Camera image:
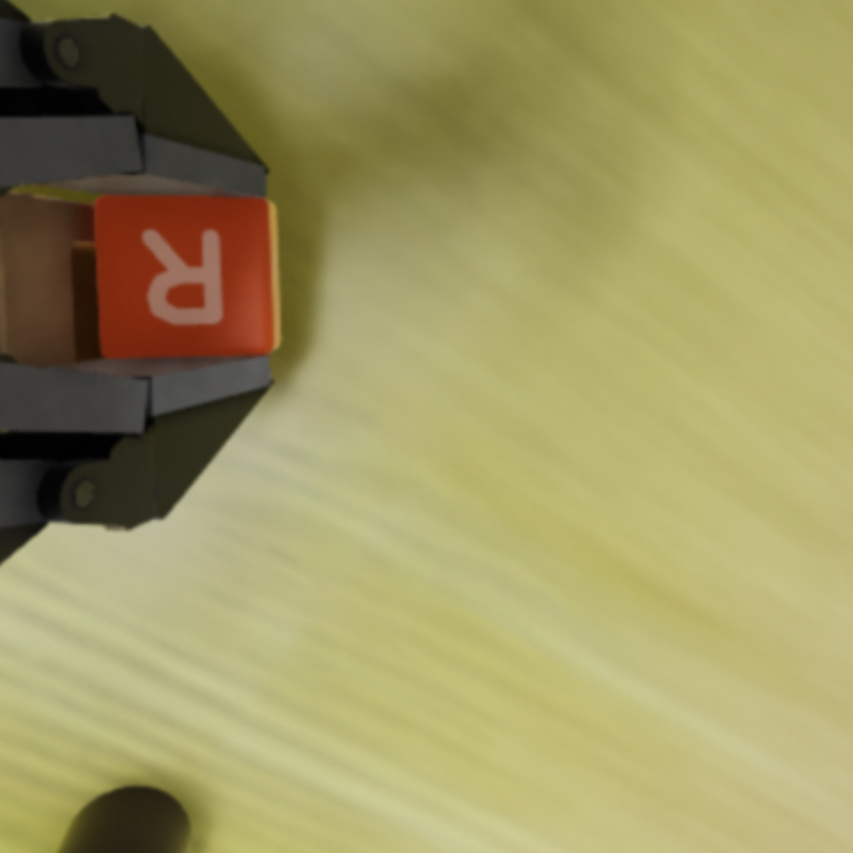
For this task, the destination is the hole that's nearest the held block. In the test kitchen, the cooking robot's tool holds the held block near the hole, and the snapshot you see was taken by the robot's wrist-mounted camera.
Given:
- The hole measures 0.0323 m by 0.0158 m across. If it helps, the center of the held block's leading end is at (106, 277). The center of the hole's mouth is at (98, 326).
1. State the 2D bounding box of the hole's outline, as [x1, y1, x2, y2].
[70, 240, 123, 416]
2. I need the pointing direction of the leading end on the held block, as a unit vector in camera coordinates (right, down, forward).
[-0.98, 0.03, -0.22]
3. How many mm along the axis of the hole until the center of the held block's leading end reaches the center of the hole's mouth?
1 mm
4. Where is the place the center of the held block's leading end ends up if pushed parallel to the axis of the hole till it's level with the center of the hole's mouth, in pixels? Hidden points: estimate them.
(100, 277)
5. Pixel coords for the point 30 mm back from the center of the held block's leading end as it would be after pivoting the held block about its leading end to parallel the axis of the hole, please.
(261, 276)
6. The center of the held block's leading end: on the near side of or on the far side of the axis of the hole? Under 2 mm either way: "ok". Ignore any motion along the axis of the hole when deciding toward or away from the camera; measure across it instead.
ok
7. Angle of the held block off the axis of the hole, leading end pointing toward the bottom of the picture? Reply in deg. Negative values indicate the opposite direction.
1
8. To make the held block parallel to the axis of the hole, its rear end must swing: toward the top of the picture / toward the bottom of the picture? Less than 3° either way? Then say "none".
none
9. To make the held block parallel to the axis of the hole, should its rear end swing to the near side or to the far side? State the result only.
near side
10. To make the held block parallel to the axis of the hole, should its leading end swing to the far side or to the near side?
far side
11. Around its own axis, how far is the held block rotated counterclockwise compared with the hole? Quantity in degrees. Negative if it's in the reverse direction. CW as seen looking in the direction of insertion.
0
